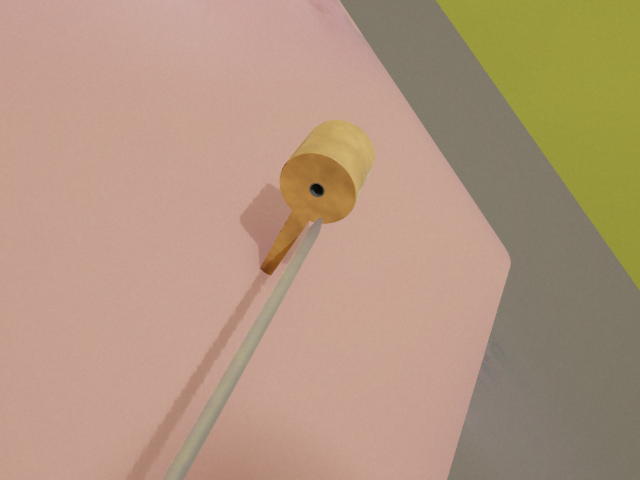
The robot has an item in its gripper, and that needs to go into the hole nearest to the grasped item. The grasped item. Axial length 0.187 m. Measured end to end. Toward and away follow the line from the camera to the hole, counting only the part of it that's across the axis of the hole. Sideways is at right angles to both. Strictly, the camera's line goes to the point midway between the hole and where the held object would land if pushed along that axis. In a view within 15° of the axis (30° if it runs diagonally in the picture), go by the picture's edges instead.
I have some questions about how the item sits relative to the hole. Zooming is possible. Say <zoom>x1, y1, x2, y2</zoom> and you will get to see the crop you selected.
<zoom>270, 160, 380, 270</zoom>
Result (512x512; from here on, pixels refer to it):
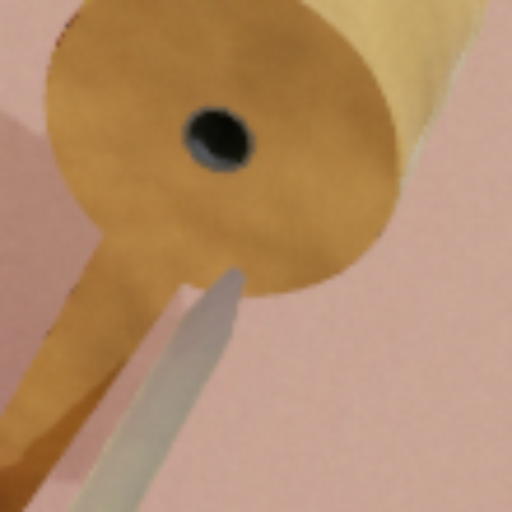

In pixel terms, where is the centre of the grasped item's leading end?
[235, 276]

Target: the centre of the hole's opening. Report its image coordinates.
[218, 139]

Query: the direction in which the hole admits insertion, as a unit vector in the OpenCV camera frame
[0.30, -0.56, 0.77]

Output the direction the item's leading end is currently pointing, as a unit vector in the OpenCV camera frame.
[0.29, -0.55, 0.78]

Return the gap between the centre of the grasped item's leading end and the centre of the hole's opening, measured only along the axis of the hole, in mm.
2.8

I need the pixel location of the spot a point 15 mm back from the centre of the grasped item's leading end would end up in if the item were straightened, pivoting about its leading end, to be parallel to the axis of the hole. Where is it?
[174, 383]

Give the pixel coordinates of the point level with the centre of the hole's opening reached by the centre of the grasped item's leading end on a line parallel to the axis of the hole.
[246, 257]

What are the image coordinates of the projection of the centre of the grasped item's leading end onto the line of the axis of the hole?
[207, 157]

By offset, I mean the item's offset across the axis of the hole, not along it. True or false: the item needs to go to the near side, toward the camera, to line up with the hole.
True

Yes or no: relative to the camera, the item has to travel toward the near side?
Yes

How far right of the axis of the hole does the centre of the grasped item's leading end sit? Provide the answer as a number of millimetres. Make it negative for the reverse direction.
6.6

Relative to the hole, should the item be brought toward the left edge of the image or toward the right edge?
It should be brought toward the left edge.
